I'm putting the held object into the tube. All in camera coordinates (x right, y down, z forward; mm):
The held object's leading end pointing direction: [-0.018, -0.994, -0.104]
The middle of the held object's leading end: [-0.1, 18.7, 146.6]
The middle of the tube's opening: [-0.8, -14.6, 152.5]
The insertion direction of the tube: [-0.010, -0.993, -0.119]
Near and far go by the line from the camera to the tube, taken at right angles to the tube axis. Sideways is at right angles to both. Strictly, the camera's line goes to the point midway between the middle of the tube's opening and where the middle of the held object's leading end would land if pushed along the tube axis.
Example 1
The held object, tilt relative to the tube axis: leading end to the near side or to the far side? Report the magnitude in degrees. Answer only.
1° to the far side
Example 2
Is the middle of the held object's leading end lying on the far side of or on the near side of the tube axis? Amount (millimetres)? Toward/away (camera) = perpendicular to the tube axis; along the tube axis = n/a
9.9 mm to the near side
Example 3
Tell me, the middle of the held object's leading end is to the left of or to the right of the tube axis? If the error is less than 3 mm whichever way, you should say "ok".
ok
